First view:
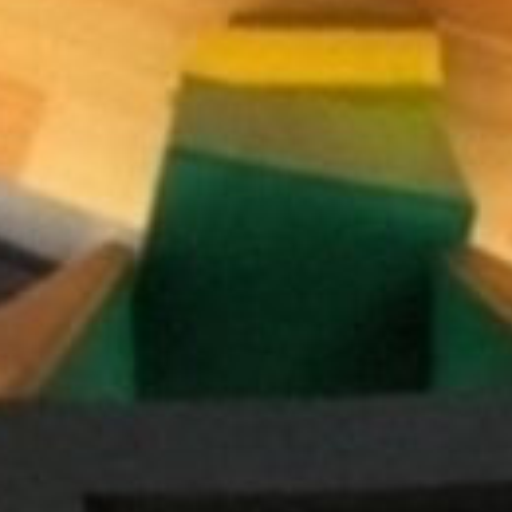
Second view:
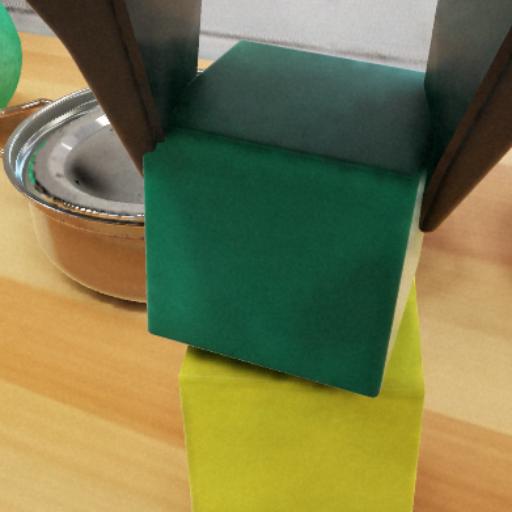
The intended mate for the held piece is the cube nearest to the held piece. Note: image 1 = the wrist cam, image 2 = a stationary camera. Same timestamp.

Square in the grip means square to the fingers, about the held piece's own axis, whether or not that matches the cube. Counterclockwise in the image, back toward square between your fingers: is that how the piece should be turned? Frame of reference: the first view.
Yes
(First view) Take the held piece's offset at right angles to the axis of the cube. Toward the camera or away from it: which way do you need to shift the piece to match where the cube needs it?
Toward
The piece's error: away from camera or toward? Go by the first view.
Away from the camera.
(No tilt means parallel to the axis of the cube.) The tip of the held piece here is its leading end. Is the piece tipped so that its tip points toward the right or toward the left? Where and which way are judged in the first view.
Its tip points toward the left.
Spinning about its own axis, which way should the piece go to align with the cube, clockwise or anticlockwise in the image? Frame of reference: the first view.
It should go anticlockwise.
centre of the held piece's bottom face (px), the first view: (284, 218)
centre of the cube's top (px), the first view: (303, 211)
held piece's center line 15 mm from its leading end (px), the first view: (287, 266)
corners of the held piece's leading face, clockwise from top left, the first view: (179, 68), (445, 120), (386, 357), (125, 308)
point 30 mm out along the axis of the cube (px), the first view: (283, 313)
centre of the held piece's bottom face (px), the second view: (293, 296)
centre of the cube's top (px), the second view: (307, 306)
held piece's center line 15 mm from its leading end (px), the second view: (302, 200)
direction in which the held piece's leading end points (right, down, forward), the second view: [-0.06, 0.86, 0.51]
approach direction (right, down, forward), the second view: [0.02, 0.87, 0.50]
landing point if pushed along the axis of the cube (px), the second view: (293, 306)
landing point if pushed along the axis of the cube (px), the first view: (285, 213)
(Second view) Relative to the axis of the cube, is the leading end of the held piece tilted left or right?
left
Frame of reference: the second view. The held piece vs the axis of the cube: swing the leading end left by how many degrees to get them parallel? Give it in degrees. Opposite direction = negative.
-5
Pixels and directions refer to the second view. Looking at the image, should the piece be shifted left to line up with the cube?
No
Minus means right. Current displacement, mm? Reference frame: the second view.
1.9 mm
